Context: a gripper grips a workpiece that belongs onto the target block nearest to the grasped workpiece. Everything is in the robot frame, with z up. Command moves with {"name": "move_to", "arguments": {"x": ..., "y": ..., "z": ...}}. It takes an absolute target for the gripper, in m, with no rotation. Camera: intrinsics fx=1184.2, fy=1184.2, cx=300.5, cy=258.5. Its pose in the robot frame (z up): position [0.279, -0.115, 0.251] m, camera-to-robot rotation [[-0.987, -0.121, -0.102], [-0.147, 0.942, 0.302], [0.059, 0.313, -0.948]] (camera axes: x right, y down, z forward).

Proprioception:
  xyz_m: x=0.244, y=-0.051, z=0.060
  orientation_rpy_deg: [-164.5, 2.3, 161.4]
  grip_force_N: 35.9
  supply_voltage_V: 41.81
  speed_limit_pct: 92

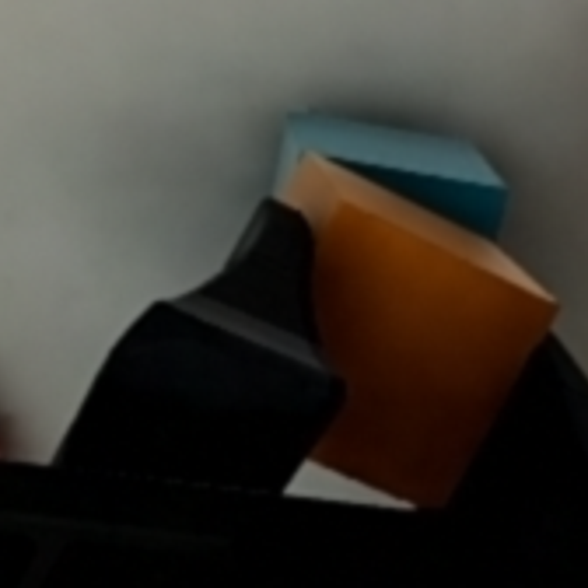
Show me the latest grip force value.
35.9 N

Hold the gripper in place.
{"name": "move_to", "arguments": {"x": 0.244, "y": -0.051, "z": 0.060}}

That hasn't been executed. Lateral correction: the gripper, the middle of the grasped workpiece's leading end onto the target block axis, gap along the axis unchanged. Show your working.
Now at x=0.244, y=-0.051, z=0.060
Move by x=-0.006, y=-0.003, z=0.000
x: 0.244 - 0.006 = 0.238
y: -0.051 - 0.003 = -0.054
z: 0.060 + 0.000 = 0.060
Final answer: {"name": "move_to", "arguments": {"x": 0.238, "y": -0.054, "z": 0.060}}
